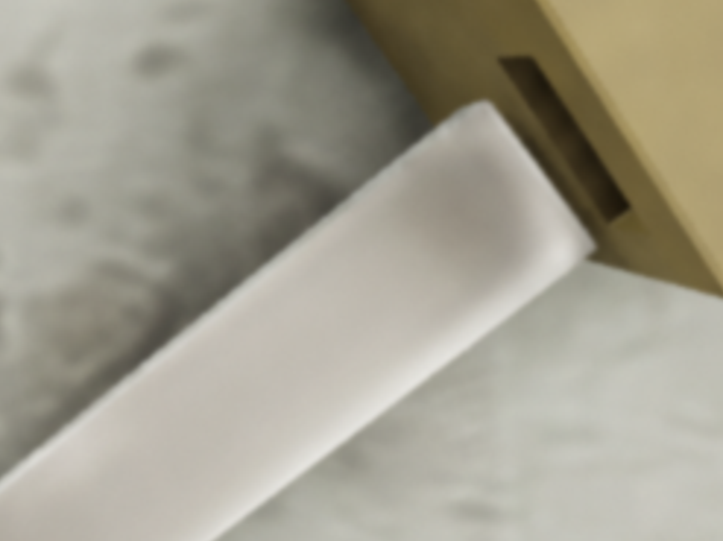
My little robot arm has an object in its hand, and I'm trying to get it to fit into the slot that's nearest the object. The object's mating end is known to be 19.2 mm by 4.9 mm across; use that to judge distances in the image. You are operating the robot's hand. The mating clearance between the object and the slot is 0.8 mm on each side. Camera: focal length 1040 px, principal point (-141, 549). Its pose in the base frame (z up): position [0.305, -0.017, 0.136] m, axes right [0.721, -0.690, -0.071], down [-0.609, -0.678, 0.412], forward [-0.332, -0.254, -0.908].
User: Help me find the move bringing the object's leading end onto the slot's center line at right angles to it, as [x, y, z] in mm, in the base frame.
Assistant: [0.0, 2.8, 7.4]
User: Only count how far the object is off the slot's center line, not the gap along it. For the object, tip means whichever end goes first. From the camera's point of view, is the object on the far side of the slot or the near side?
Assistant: The far side
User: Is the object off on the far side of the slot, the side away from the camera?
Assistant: Yes
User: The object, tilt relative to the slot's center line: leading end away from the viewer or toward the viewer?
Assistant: away
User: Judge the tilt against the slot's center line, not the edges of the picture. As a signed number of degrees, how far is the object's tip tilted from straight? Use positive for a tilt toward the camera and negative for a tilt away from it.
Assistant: -3°
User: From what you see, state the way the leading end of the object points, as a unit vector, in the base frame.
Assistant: [1.00, -0.02, -0.05]
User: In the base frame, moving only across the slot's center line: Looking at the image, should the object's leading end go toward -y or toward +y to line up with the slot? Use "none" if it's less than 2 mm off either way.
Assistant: +y
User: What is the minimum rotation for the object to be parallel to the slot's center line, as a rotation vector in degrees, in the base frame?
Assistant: [0, -3, 1]
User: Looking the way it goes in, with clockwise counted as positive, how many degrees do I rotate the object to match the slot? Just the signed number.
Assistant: +8
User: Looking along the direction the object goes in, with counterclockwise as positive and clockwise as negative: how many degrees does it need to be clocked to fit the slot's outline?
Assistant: -8°
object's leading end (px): (534, 173)
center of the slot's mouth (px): (573, 146)
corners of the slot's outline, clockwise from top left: (496, 57), (532, 55), (651, 236), (609, 227)
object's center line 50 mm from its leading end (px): (130, 489)
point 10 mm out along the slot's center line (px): (474, 223)
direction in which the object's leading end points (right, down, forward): [0.73, -0.62, -0.28]
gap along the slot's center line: 1.3 mm
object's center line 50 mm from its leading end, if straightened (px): (131, 487)
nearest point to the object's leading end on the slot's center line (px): (560, 156)
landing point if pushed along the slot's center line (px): (546, 164)
